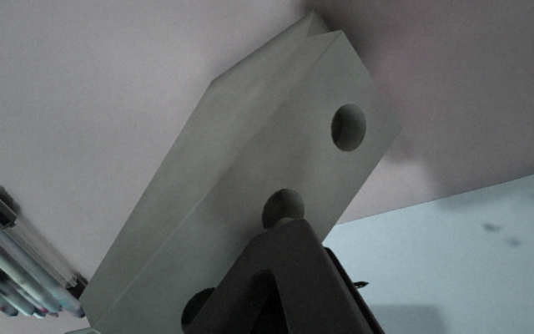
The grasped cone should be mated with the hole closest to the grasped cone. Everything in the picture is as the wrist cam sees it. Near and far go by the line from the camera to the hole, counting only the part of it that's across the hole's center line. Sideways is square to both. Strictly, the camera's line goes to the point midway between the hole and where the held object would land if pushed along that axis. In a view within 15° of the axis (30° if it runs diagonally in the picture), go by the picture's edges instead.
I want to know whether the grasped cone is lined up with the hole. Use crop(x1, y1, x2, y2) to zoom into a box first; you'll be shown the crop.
crop(210, 160, 350, 300)
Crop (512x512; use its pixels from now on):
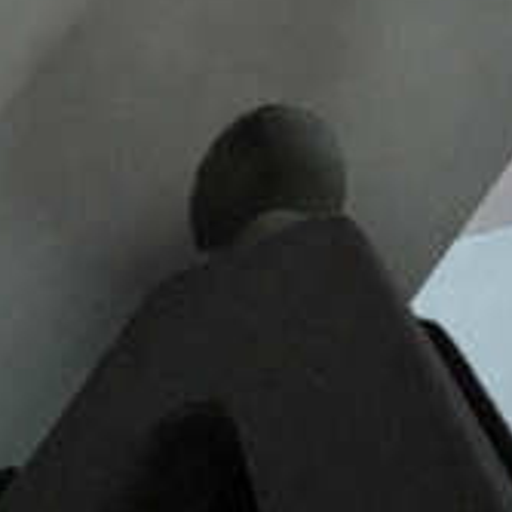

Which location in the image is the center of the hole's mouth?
[270, 197]

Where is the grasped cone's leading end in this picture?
[272, 264]

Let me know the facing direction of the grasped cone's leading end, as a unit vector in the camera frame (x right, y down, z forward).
[-0.42, -0.26, 0.87]

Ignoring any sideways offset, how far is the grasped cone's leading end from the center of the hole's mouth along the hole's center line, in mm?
3 mm

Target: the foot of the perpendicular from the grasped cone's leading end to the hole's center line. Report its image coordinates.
[293, 206]

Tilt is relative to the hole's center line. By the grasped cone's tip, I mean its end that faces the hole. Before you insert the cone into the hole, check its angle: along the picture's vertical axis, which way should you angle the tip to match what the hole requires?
Down

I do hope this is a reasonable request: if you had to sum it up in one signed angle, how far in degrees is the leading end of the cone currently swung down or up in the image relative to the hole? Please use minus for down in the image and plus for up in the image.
+10°

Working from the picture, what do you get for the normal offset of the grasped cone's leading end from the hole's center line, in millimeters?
4 mm
